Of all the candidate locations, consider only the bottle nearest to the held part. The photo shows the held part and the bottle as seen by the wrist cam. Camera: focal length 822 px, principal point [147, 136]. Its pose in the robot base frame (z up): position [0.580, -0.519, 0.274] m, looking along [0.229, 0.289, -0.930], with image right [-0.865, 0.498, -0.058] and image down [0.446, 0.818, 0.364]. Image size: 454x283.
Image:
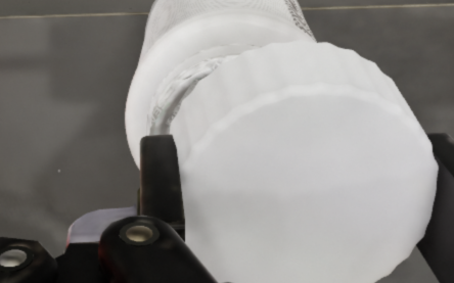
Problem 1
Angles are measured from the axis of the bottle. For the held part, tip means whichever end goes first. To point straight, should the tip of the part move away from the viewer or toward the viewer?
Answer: away
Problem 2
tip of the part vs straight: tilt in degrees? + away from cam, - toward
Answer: -9°
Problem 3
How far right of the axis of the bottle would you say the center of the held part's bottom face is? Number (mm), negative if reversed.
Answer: 10.2
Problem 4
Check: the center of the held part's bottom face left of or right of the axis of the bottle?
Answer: right
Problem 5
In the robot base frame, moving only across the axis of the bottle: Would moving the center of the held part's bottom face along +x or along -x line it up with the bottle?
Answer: +x
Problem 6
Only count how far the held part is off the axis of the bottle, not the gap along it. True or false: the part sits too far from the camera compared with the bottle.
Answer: False
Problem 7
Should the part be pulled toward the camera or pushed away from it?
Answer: pushed
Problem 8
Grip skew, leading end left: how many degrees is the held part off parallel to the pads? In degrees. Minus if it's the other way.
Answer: 1
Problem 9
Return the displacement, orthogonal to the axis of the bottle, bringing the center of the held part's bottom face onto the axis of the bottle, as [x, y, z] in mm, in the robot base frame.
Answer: [9.9, -2.3, 0.0]
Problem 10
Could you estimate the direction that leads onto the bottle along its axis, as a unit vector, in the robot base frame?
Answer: [0.00, 0.00, -1.00]
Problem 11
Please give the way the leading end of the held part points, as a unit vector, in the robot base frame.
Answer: [0.01, -0.17, -0.99]
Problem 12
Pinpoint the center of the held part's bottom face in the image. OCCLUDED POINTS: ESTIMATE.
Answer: [287, 154]
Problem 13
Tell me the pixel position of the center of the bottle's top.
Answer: [237, 144]
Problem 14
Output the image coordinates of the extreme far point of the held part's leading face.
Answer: [303, 251]
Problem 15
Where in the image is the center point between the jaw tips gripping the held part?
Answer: [288, 170]
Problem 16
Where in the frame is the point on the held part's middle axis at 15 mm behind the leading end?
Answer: [302, 194]
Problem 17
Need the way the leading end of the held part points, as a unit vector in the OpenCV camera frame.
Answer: [-0.04, -0.49, 0.87]
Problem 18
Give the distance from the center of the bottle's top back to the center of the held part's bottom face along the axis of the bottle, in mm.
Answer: 12.5 mm
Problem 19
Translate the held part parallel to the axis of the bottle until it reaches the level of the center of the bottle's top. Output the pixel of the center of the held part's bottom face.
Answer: [281, 133]
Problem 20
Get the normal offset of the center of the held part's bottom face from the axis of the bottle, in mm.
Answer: 10.2 mm
